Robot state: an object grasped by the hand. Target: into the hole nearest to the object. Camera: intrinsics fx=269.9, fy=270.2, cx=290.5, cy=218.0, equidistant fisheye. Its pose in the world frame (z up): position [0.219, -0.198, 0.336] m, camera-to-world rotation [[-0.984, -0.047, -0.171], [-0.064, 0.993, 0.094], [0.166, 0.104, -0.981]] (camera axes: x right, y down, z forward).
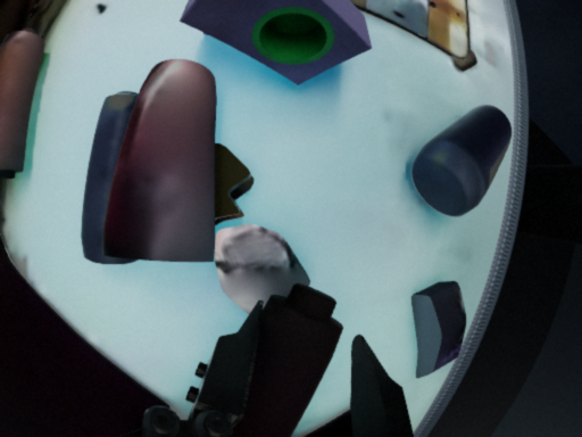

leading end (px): (316, 291)
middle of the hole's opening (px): (293, 38)
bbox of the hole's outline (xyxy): [259, 13, 326, 59]
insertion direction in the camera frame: [0.02, -0.98, 0.17]
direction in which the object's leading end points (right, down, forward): [0.40, -0.91, 0.10]
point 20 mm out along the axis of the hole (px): (292, 63)
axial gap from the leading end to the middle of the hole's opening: 127.3 mm
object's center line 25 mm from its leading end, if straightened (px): (314, 351)
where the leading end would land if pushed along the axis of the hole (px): (313, 42)
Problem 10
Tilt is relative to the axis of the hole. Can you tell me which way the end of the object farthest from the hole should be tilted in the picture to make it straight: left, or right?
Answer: Right
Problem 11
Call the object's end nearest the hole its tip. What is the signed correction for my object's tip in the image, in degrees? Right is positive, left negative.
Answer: -23°
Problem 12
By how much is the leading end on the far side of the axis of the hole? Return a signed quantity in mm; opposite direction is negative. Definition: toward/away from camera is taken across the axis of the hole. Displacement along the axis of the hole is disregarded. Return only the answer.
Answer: 3.5
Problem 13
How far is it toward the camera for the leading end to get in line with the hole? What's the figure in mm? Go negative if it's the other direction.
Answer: 3.5
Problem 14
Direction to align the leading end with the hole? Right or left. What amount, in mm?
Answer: 11.0 mm left
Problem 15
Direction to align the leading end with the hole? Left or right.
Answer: left
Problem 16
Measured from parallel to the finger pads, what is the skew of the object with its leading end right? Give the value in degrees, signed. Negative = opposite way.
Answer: 0
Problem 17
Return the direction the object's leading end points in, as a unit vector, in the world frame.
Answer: [-0.37, -0.92, -0.13]
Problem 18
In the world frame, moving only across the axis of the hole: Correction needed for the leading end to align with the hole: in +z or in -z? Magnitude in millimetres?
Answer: 0.9 mm +z
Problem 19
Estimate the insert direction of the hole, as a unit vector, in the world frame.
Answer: [0.00, -0.96, -0.27]
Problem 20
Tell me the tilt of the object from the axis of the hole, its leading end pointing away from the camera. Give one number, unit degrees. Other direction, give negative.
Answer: -3
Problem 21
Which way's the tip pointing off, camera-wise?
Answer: Toward the camera.
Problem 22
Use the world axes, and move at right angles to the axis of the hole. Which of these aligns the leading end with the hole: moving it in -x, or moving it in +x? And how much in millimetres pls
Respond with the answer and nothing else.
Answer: 11.5 mm +x
